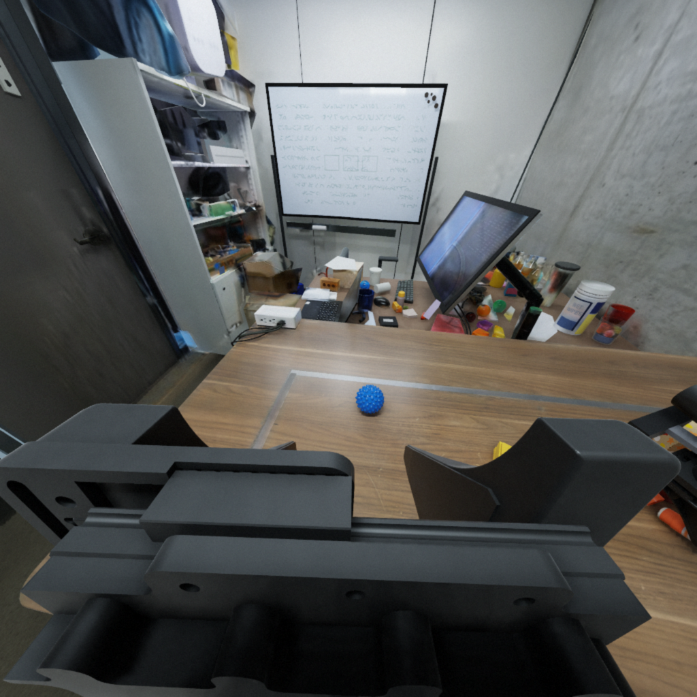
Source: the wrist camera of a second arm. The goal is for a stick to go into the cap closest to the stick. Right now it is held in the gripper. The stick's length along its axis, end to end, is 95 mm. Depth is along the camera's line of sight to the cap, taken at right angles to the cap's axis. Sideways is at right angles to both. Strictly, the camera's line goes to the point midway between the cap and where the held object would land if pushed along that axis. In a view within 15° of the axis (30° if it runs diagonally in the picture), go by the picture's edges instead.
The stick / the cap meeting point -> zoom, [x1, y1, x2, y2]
[597, 480, 697, 580]
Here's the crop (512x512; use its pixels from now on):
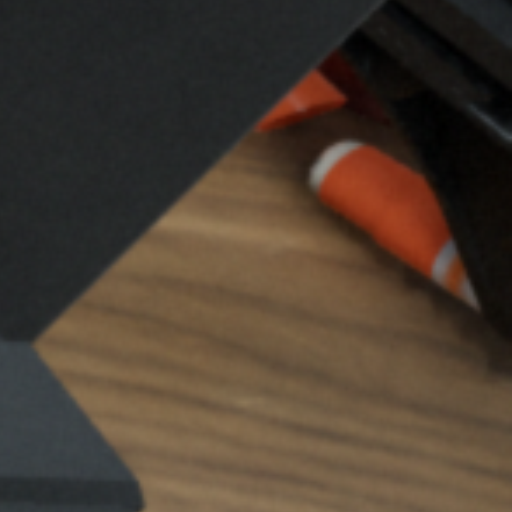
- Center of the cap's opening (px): (300, 115)
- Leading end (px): (331, 164)
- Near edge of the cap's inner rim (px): (296, 111)
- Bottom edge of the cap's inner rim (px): (258, 130)
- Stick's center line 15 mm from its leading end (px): (402, 209)
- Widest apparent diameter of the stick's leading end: 67 px
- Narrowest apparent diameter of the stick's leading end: 31 px
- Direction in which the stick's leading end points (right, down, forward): [-0.20, -0.26, 0.94]
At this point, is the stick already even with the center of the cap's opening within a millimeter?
No
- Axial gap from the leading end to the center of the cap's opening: 12 mm
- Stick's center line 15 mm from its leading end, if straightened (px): (389, 220)
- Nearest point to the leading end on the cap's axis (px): (345, 159)
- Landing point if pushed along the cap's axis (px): (287, 121)
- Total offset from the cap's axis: 5 mm
